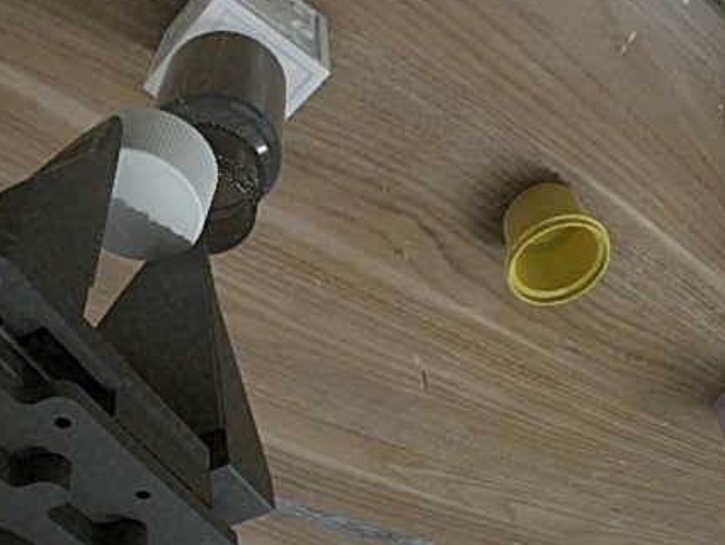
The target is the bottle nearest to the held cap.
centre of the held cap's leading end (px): [150, 165]
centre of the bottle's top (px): [198, 214]
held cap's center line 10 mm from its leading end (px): [139, 188]
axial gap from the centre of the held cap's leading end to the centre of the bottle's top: 4.2 mm
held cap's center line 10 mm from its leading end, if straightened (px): [142, 187]
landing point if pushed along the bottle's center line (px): [152, 156]

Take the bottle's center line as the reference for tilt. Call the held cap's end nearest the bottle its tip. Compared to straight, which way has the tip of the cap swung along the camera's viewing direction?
Toward the camera

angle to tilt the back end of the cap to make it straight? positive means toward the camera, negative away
+3°

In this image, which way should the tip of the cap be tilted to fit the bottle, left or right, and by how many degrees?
Left, 4 degrees

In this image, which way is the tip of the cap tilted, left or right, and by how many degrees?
Right, 4 degrees

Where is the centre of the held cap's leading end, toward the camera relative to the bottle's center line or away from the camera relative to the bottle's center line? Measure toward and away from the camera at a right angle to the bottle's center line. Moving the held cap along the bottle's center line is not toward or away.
toward

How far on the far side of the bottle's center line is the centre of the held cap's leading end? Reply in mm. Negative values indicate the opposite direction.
-15.6
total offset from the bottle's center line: 22.7 mm
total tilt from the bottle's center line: 5°
